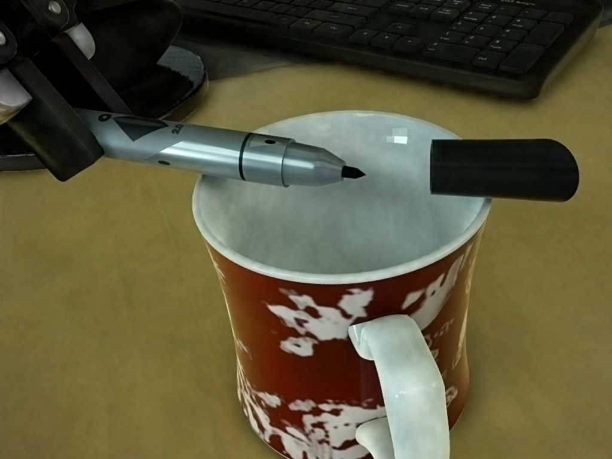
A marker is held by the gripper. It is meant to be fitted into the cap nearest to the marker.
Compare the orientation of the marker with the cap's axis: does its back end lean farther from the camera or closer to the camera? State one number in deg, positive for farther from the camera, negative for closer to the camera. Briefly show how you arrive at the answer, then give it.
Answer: If it were straight, the marker would be seen about 95° from end-on
It's seen about 101° from end-on
Its back end leans 101 - 95 = 6° farther from the camera, so its leading end points closer to the camera
=> +6
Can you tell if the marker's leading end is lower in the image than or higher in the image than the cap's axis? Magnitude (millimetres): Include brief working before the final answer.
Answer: Leading end at (366, 174), cap at (431, 167)
Gap along the axis ≈ 18.7 mm
Pushed straight in, it lands at (430, 175)
Its miss has a component of 7.7 px down in the image
Scale that way ≈ 3.48 px/mm
Offset = 7.7 / 3.48 = 2.2 mm
=> 2.2 mm lower
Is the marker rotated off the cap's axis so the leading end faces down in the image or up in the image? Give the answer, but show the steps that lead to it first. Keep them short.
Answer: Leading end at (366, 174)
50 mm back along its center line: (212, 151)
If it were straight, that would be at (204, 174)
The difference has a component of 23.2 px up in the image
At about 3.21 px/mm, that's 23.2 / 3.21 = 7.2 mm
Its back end leans asin(7.2 / 50) = 8° that way, so its leading end points down in the image
=> down
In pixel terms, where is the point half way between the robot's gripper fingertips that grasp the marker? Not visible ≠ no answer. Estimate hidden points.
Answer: (100, 152)
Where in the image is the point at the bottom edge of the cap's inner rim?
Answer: (430, 191)
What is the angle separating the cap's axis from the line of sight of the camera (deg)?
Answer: 89
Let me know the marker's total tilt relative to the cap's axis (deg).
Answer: 10
